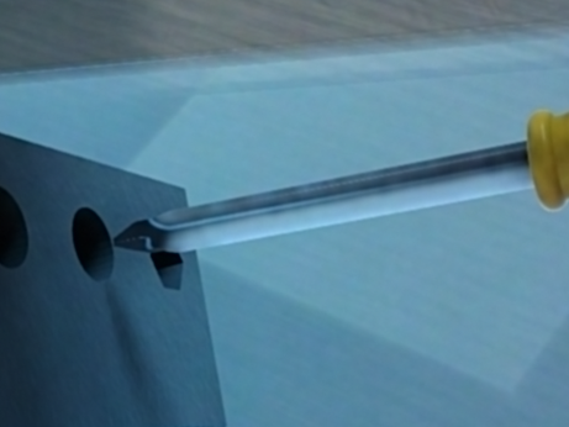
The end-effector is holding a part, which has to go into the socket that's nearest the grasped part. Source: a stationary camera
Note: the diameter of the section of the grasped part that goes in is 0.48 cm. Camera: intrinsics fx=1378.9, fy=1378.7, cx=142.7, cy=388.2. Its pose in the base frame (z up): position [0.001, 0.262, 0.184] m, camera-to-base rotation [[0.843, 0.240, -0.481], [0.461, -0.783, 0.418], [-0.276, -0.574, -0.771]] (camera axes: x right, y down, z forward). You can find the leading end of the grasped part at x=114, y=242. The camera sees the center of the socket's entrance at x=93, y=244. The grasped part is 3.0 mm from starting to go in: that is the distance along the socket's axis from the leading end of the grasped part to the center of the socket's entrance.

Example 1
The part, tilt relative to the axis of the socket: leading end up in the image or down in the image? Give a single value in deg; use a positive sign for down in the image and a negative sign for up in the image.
-5
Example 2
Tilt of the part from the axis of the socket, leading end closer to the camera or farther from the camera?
Closer
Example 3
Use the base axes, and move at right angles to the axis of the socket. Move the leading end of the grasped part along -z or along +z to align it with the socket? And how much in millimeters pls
0 mm
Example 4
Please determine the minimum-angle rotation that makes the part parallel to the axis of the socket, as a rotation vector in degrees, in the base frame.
[2, -5, 1]
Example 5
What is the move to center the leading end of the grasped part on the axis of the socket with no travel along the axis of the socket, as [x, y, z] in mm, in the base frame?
[-0.2, 0.5, 0.1]
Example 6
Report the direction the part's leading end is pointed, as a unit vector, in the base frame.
[-0.93, -0.33, -0.15]
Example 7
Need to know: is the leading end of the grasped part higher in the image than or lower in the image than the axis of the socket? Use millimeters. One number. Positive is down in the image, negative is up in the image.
0
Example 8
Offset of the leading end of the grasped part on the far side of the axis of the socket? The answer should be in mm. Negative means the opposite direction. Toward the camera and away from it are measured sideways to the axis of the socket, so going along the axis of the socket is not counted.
0
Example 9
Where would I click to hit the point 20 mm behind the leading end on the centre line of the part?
x=275, y=212
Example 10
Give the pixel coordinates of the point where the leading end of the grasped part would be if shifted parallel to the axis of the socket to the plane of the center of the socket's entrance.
x=93, y=249
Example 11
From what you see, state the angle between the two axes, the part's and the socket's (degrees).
5
